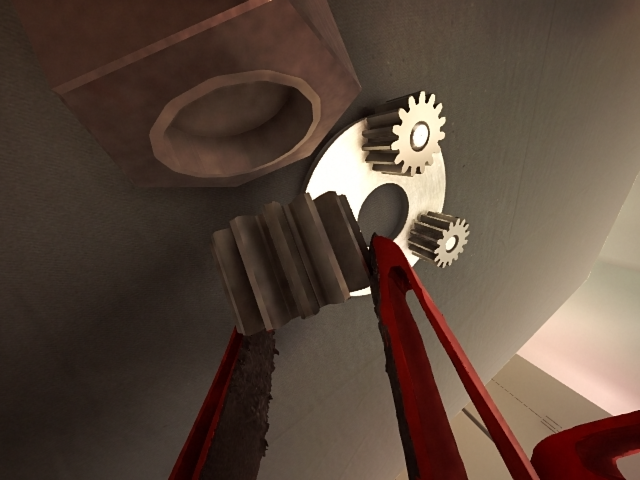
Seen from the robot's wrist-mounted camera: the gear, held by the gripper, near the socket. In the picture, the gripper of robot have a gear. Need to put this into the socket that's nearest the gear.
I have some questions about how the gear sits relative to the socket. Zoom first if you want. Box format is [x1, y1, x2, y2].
[50, 10, 400, 360]
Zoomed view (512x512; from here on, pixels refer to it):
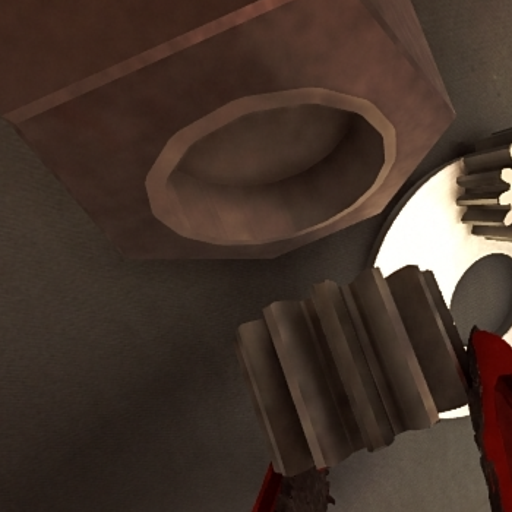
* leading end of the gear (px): (339, 311)
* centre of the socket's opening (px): (289, 190)
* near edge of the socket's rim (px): (255, 110)
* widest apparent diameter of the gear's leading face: 211 px
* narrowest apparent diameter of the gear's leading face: 54 px
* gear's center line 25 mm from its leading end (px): (381, 423)
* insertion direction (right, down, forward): [-0.38, -0.92, -0.03]
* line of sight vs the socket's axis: 62 degrees
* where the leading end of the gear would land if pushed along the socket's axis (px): (289, 190)
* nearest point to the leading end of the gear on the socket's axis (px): (339, 311)
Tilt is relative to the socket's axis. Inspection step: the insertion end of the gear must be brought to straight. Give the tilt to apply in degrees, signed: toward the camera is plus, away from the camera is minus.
8°
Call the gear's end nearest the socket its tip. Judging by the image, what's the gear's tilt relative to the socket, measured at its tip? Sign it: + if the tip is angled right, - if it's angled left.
2°
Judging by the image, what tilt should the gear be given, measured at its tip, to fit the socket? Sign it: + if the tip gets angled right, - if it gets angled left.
-2°
